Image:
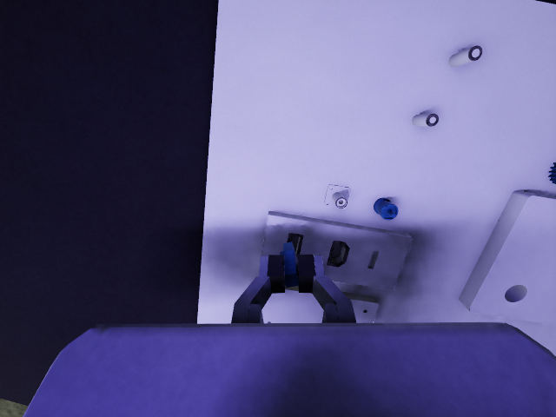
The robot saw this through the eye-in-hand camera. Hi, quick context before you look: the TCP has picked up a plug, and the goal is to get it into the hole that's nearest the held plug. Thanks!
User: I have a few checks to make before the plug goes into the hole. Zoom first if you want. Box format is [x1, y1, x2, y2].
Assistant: [260, 210, 360, 310]
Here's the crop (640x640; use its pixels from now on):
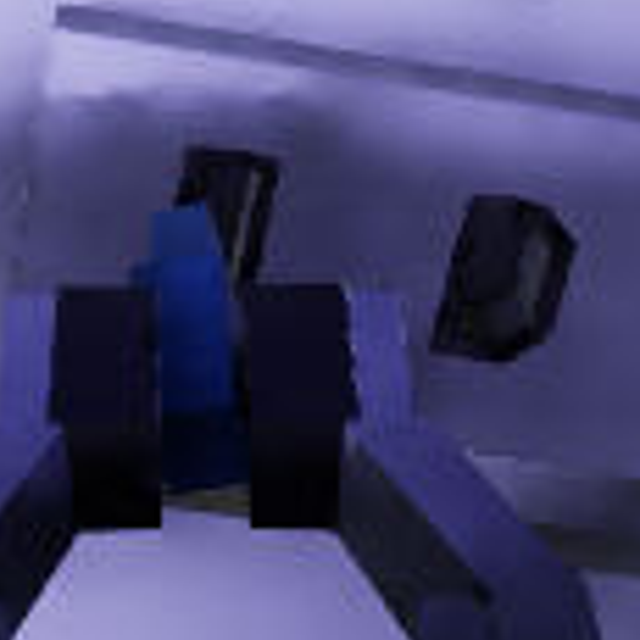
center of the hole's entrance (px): [217, 236]
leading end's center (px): [199, 276]
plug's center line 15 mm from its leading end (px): [200, 367]
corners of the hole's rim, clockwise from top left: [201, 162], [261, 171], [231, 307], [174, 298]
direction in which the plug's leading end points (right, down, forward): [0.04, -0.45, 0.89]
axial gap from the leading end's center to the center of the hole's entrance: 24 mm
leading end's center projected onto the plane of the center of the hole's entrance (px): [193, 178]
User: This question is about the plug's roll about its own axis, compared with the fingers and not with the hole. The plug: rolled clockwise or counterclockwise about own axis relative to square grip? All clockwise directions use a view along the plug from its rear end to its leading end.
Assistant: counterclockwise
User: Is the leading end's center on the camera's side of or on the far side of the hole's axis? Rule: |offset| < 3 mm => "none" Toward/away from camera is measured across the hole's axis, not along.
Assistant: camera's side
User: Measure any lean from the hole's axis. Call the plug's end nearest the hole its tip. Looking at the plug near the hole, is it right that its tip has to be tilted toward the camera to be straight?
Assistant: No
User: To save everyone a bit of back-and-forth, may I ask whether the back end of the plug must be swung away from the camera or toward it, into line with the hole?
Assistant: Toward
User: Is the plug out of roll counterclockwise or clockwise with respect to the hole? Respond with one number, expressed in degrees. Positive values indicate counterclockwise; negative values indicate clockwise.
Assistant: 24
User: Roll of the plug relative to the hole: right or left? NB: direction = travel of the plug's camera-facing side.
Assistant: left
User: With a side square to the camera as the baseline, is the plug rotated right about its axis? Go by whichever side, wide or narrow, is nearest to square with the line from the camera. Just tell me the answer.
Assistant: no
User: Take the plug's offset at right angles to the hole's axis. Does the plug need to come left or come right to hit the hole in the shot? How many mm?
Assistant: Right, 2 mm
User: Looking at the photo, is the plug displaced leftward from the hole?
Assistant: Yes
